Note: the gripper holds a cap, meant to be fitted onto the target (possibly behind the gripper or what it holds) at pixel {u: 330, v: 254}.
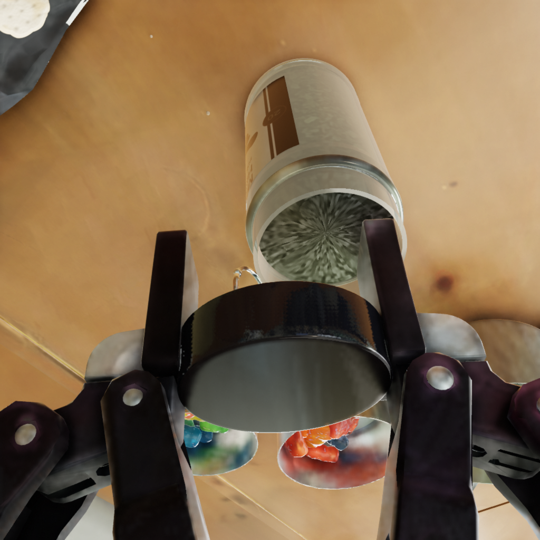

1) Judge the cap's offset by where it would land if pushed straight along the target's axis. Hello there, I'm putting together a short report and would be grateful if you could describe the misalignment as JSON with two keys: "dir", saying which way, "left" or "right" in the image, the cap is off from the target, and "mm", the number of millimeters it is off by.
{"dir": "left", "mm": 14}
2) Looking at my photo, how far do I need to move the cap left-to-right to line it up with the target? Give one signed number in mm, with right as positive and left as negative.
+14 mm
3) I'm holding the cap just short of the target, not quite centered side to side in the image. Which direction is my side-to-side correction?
Rightward.
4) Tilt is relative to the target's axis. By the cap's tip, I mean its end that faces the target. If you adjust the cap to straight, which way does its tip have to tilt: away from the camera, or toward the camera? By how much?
Away from the camera, 13 degrees
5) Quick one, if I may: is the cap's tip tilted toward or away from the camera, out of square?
Toward
